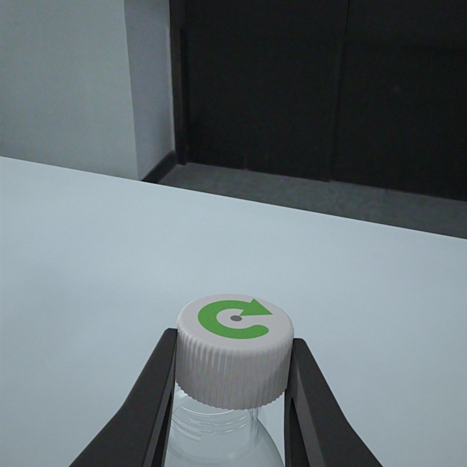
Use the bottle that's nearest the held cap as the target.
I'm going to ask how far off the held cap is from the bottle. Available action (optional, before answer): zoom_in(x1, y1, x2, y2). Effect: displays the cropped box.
zoom_in(70, 217, 320, 467)
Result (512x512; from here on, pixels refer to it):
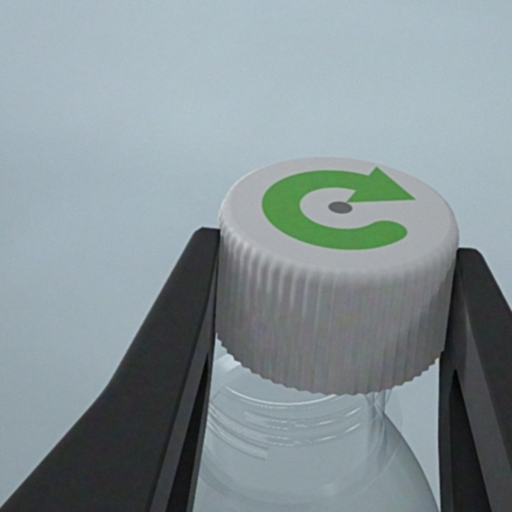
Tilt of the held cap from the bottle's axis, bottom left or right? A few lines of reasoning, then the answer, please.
Bottom at (329, 318)
10 mm back along its center line: (336, 254)
If it were straight, that would be at (330, 261)
The difference has a component of 5.7 px right
At about 7.68 px/mm, that's 5.7 / 7.68 = 0.7 mm
Its top leans asin(0.7 / 10) = 4° that way, so its bottom points left
So: left
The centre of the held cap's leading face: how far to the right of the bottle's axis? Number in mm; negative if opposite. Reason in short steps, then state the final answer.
Bottom at (329, 318), bottle at (289, 332)
Gap along the axis ≈ 4.9 mm
Pushed straight on, it lands at (329, 345)
Its miss has a component of 40.3 px right
Scale that way ≈ 7.3 px/mm
Offset = 40.3 / 7.3 = 5.5 mm
So: +5.5
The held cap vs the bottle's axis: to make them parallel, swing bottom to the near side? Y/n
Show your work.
If it were straight, the held cap would be seen about 46° from end-on
It's seen about 55° from end-on
Its top leans 55 - 46 = 9° to the far side, so its bottom points to the near side
So: no
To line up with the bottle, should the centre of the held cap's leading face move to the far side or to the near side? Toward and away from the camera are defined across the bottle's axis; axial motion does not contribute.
far side
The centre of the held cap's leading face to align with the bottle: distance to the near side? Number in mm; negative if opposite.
-2.5
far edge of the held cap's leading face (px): (326, 254)
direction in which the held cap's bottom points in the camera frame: [-0.08, 0.93, 0.35]
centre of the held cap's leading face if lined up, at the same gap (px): (288, 305)
